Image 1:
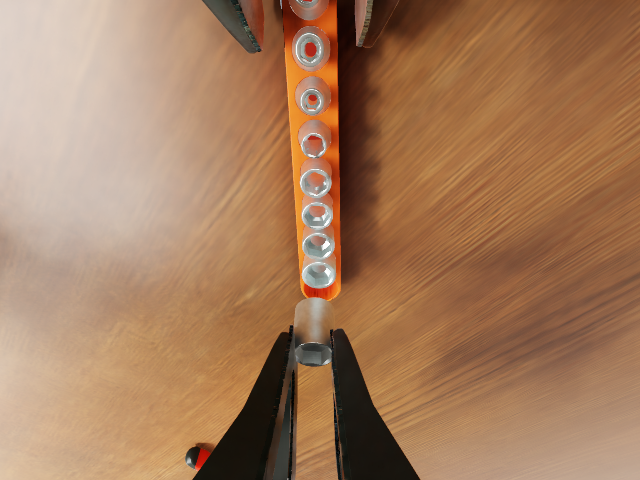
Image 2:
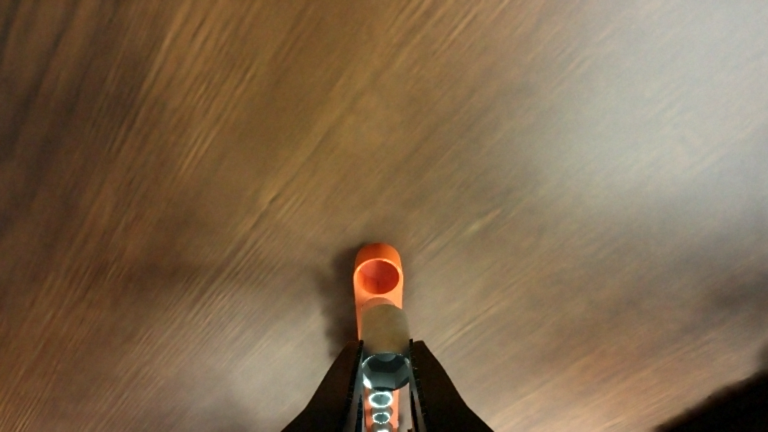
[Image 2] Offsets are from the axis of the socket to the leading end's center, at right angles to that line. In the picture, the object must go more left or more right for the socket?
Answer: More left

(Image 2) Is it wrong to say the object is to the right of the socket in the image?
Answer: No

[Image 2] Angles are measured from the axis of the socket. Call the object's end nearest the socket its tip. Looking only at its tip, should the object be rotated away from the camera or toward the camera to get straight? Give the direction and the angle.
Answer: Toward the camera, 4.6°

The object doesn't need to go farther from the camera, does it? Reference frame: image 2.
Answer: No, it doesn't.

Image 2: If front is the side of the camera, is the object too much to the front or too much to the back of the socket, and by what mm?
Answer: Too much to the back, 4.8 mm.

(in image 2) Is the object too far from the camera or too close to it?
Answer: Too far from the camera, by 4.8 mm.
